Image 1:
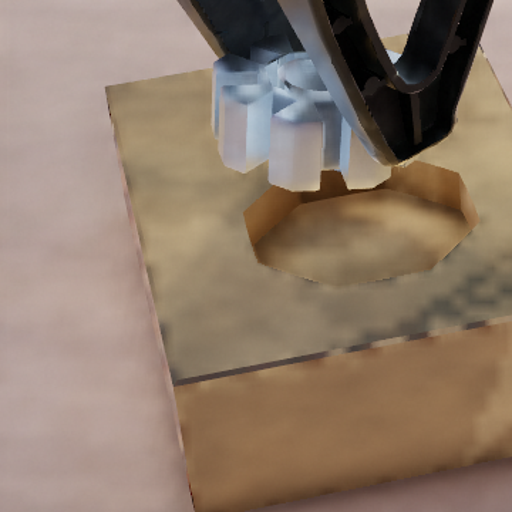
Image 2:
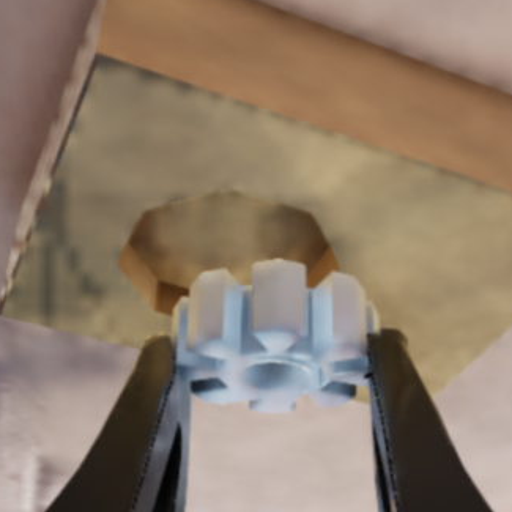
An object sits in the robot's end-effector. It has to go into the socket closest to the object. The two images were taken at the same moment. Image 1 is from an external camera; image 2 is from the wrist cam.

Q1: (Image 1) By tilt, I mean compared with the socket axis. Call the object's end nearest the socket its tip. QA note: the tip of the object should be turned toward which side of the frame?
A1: Right

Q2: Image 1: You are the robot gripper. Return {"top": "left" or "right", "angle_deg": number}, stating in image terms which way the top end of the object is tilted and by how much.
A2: {"top": "right", "angle_deg": 9}

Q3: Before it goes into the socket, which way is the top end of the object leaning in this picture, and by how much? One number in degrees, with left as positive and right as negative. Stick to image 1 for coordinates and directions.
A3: -9°

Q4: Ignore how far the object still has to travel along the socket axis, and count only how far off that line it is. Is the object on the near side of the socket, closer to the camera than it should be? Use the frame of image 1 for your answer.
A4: No

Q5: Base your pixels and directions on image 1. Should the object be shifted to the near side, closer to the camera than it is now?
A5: Yes

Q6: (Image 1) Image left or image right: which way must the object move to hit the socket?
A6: Image right

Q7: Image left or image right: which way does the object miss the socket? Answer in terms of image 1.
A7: Image left

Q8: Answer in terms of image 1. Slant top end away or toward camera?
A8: toward

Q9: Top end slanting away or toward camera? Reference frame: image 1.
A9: away
